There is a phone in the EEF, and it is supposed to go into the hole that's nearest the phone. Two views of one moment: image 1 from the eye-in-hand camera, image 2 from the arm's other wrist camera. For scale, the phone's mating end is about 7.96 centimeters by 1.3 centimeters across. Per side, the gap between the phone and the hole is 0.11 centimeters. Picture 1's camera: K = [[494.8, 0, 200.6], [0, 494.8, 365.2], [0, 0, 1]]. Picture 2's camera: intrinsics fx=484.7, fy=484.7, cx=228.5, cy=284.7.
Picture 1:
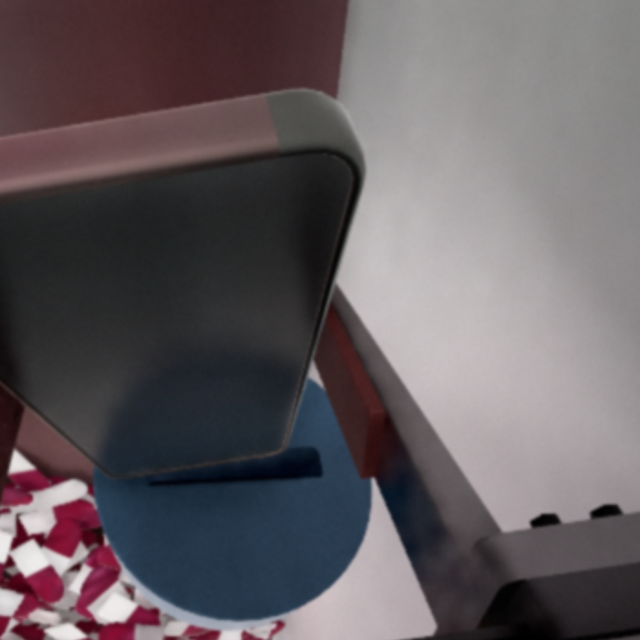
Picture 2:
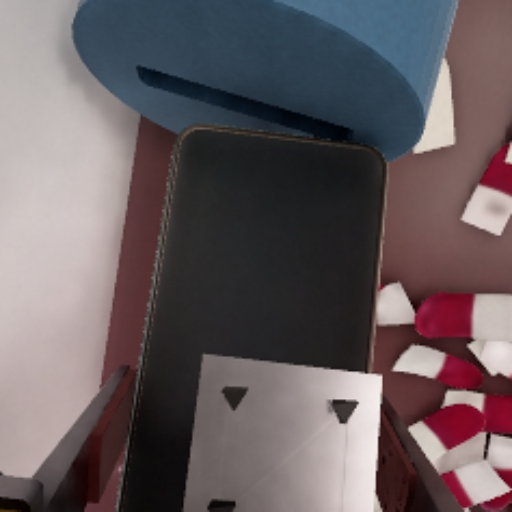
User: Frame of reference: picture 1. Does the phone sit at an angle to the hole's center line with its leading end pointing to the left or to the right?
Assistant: right
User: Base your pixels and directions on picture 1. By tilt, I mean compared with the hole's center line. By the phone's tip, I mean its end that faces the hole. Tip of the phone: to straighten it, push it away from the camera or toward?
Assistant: Toward
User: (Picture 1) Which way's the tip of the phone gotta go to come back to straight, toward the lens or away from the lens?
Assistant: Toward
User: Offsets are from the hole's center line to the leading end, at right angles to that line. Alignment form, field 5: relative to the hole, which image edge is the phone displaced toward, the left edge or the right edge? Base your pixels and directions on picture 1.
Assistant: Left edge
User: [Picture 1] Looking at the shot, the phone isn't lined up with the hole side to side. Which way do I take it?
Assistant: Right
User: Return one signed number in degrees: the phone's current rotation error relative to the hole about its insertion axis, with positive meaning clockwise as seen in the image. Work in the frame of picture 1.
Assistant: -4
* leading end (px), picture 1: (196, 454)
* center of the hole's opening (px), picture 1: (233, 465)
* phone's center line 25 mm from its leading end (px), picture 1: (191, 438)
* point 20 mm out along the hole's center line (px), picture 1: (238, 448)
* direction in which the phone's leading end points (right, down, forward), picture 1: [0.08, 0.42, 0.90]
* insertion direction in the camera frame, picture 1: [-0.04, 0.54, 0.84]
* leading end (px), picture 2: (282, 138)
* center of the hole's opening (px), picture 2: (244, 106)
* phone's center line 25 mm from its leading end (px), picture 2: (274, 201)
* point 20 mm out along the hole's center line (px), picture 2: (230, 157)
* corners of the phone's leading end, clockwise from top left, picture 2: (190, 119), (378, 143), (369, 157), (193, 134)
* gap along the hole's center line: 6.5 mm
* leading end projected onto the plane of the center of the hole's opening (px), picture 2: (287, 122)
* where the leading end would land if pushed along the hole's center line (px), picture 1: (196, 460)
